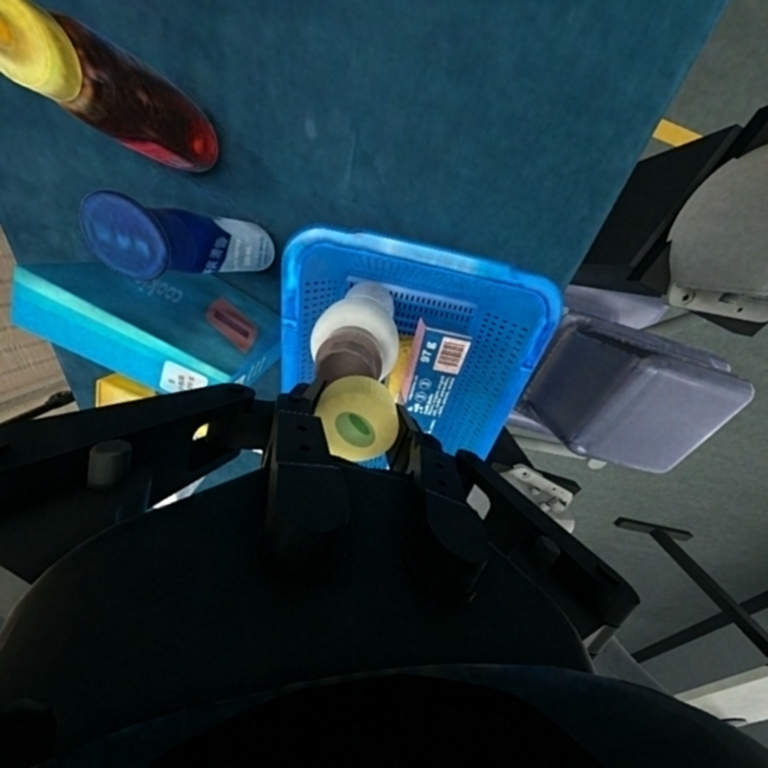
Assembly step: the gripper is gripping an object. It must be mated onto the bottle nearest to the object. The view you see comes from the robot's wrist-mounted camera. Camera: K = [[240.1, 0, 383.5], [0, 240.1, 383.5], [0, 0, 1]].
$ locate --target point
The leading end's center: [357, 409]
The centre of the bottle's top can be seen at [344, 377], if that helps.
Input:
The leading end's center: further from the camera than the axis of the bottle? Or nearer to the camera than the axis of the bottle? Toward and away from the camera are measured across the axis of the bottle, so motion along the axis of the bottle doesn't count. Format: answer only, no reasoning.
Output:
Further
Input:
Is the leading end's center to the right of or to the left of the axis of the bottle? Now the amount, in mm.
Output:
Right, 11.1 mm
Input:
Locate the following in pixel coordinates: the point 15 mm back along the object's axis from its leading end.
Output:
[355, 426]
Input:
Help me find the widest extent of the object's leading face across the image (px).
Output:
76 px
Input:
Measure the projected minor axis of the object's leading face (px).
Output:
64 px
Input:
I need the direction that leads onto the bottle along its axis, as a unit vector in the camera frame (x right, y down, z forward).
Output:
[0.01, -0.46, 0.89]
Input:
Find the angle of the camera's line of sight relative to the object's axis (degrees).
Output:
33°
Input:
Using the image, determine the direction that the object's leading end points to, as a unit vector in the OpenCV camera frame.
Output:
[-0.04, -0.46, 0.89]
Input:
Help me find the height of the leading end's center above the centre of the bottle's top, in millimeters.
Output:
15.4 mm
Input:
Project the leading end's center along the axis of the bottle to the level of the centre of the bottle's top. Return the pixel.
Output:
[360, 394]
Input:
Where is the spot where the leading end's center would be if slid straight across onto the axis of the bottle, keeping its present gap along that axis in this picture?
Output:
[340, 391]
